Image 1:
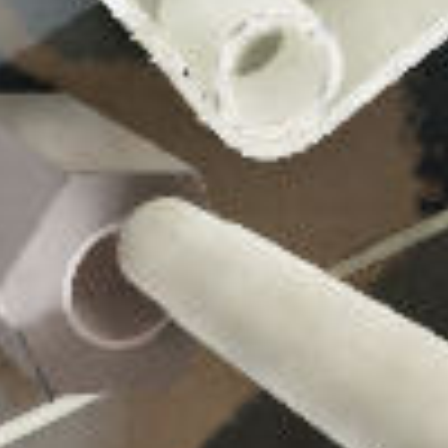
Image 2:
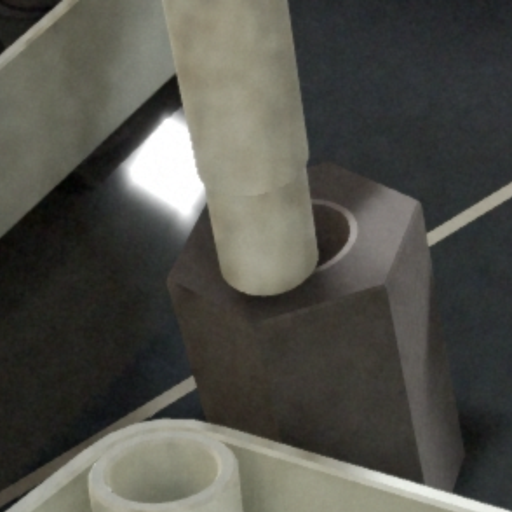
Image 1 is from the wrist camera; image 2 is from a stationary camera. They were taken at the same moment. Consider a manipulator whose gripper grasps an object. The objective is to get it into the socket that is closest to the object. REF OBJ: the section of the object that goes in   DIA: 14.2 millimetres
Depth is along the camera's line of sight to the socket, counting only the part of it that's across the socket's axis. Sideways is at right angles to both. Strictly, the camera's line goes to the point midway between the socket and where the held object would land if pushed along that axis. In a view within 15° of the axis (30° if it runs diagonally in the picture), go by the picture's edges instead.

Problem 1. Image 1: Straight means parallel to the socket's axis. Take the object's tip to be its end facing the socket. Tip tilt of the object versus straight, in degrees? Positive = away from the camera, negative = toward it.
+4°

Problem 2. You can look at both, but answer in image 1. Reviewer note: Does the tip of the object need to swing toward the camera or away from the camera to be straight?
The tip needs to swing 4° toward the camera.

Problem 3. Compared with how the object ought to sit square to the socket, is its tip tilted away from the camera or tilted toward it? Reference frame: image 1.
Away from the camera

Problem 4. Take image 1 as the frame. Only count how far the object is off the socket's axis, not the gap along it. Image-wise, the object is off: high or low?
High

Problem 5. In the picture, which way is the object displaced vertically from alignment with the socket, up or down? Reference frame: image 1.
Up

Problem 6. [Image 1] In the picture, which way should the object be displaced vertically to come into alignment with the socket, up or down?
Down
